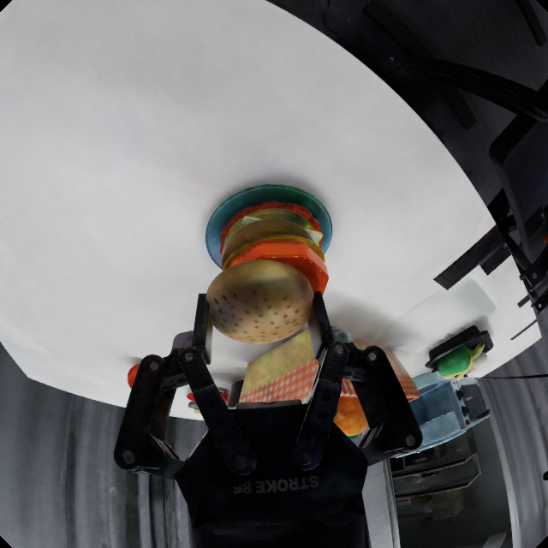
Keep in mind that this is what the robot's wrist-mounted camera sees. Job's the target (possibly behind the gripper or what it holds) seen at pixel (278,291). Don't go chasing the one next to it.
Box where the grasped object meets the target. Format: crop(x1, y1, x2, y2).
crop(120, 160, 370, 410)
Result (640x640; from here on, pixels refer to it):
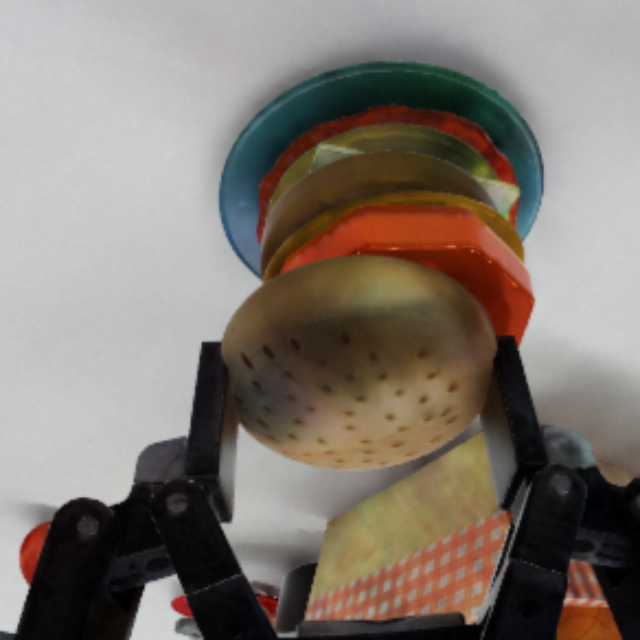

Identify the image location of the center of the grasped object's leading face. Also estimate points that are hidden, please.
[356, 356]

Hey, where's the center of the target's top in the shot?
[406, 336]

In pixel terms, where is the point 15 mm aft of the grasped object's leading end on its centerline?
[359, 404]

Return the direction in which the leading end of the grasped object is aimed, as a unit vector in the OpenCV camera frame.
[-0.09, -0.69, 0.72]

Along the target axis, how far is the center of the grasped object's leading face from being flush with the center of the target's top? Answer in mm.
3 mm

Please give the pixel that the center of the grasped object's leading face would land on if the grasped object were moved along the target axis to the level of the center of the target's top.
[356, 347]

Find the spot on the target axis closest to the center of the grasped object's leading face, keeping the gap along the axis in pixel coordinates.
[408, 346]

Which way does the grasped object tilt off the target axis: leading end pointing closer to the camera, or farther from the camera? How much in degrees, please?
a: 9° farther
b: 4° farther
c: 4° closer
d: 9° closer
b

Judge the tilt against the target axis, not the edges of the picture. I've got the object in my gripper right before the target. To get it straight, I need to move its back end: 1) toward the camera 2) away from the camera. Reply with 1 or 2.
2

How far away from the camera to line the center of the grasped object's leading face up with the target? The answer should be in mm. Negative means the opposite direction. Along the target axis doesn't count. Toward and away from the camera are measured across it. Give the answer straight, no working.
-2

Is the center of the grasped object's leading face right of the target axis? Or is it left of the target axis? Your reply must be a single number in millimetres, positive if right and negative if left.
-13

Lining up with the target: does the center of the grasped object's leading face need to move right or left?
right
